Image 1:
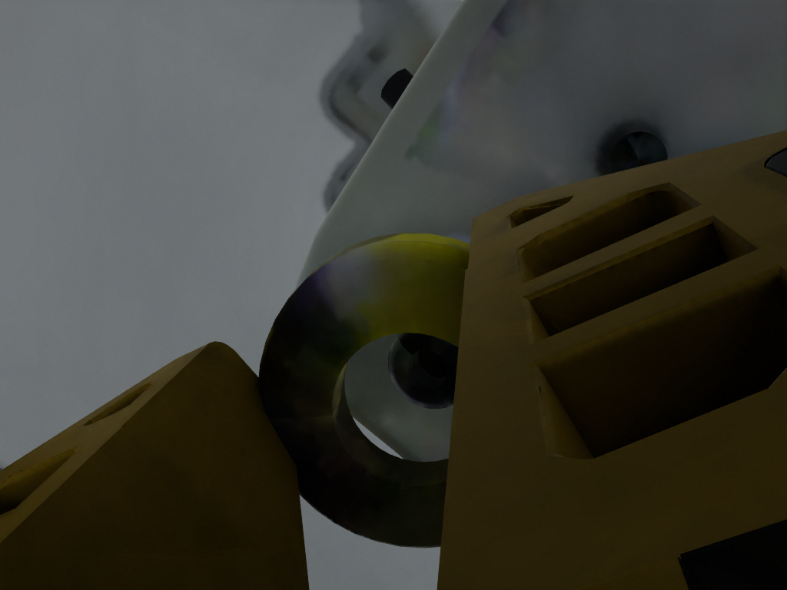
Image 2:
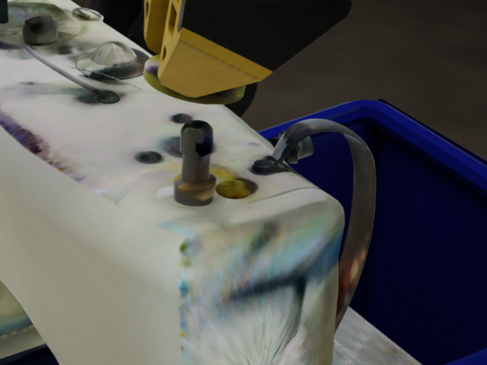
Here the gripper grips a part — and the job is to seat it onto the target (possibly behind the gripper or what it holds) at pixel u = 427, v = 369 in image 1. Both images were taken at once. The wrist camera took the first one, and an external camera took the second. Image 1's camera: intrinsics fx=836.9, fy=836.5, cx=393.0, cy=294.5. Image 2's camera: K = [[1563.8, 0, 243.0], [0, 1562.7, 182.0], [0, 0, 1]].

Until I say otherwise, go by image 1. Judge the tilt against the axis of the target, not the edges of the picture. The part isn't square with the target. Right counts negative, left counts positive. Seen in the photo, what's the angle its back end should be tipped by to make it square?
5°
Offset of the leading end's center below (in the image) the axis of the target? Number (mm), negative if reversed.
-2
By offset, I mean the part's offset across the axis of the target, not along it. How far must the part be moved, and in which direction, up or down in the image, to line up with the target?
2 mm down
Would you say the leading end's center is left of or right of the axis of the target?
Right
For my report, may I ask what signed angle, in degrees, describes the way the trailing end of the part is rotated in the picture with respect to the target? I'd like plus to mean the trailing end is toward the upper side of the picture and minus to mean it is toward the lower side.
-9°
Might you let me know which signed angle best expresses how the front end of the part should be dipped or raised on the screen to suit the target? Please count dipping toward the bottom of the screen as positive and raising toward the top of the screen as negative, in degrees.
+9°
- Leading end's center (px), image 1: [416, 390]
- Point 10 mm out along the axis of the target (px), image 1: [412, 390]
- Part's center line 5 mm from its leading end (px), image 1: [410, 409]
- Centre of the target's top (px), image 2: [196, 125]
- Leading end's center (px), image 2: [193, 84]
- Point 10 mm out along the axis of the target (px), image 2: [196, 100]
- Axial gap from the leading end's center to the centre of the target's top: 15 mm
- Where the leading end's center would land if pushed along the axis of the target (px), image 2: [193, 122]
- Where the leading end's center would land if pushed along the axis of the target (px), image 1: [440, 357]
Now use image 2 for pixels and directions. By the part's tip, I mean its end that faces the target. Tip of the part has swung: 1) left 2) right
1
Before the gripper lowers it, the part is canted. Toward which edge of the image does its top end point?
Right
